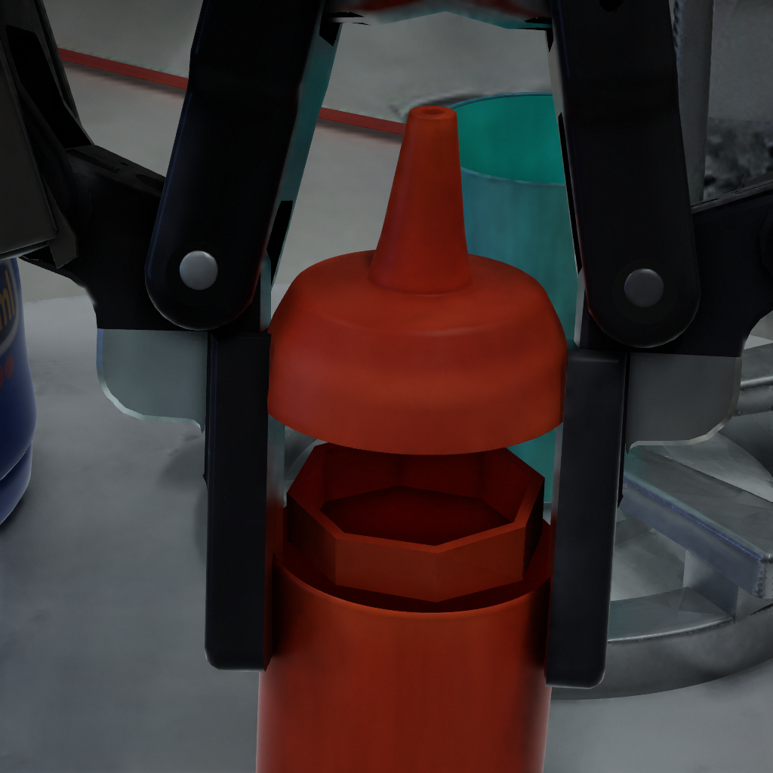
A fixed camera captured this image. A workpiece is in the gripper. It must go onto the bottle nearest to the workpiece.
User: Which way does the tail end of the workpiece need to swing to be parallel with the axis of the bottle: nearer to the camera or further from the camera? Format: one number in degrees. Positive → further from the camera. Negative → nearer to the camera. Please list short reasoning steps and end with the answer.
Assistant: If it were straight, the workpiece would be seen about 63° from end-on
It's seen about 67° from end-on
Its tail end leans 67 - 63 = 4° further from the camera, so its lower end points nearer to the camera
Answer: -4
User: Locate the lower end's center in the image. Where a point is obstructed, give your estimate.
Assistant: [414, 395]
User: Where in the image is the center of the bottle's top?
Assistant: [417, 485]
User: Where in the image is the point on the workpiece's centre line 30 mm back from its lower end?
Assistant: [420, 133]
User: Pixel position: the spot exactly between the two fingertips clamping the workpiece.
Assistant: [405, 665]
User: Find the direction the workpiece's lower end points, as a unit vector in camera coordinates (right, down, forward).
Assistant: [-0.02, 0.92, 0.38]
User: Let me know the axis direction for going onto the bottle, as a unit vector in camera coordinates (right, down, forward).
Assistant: [-0.01, 0.89, 0.46]
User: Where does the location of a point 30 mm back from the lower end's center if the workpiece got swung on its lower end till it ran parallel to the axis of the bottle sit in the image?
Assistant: [419, 141]
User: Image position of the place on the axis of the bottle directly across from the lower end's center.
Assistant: [419, 394]
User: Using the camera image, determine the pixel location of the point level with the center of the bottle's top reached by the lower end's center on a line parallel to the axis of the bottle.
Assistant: [412, 485]
